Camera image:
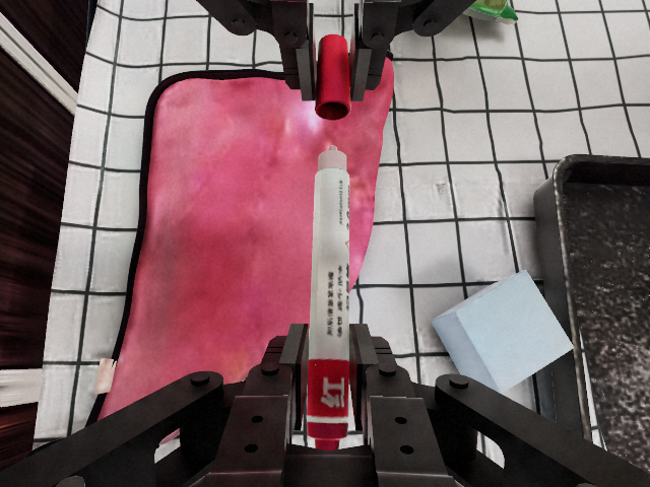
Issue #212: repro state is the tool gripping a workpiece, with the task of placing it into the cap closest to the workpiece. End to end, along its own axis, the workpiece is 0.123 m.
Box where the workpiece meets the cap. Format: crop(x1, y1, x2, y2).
crop(250, 50, 470, 270)
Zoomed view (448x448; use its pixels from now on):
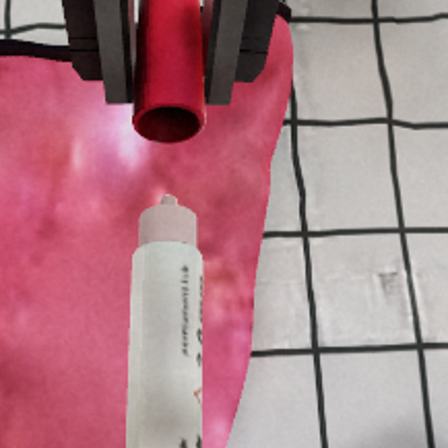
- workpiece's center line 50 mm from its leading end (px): [164, 411]
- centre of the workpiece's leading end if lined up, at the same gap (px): [168, 191]
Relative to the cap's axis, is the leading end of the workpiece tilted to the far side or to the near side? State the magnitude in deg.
far side, 4°
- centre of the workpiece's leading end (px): [168, 195]
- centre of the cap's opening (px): [168, 124]
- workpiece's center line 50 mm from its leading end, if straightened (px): [168, 416]
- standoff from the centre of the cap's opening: 16.6 mm
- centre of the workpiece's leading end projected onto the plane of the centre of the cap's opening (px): [168, 129]
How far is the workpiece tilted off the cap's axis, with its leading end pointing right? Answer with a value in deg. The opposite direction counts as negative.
1
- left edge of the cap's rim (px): [137, 125]
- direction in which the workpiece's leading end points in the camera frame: [0.02, -0.94, 0.33]
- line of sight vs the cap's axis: 57°
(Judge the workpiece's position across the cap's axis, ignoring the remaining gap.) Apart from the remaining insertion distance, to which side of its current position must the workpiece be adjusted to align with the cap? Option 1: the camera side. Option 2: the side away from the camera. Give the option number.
1
